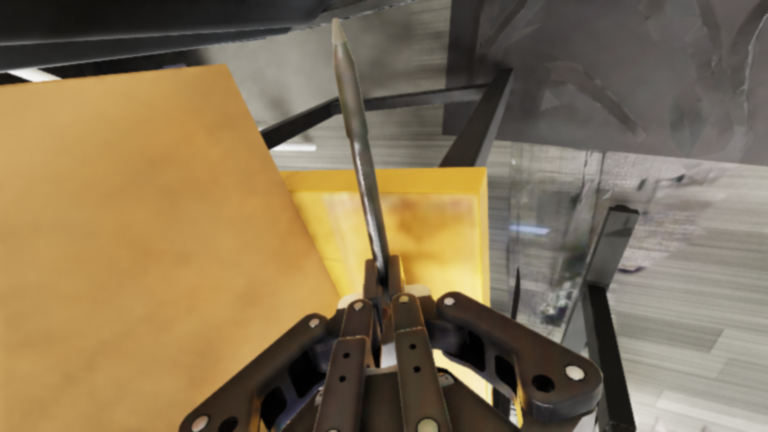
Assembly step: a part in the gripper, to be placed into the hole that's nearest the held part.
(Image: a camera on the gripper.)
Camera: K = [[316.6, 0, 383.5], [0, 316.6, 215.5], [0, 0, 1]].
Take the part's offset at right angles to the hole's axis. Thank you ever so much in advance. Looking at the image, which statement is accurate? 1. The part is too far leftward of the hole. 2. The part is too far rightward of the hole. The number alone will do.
2
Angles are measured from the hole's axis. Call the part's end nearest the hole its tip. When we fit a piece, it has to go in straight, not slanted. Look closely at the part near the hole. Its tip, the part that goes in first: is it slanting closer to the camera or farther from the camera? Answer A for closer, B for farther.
A
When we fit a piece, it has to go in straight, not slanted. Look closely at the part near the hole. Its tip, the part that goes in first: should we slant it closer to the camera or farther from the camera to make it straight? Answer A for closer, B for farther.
B
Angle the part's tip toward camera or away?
away
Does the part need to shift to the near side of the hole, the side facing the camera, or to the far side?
far
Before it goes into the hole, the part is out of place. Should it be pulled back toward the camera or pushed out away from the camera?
Pushed out
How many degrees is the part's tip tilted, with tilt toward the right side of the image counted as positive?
-9°
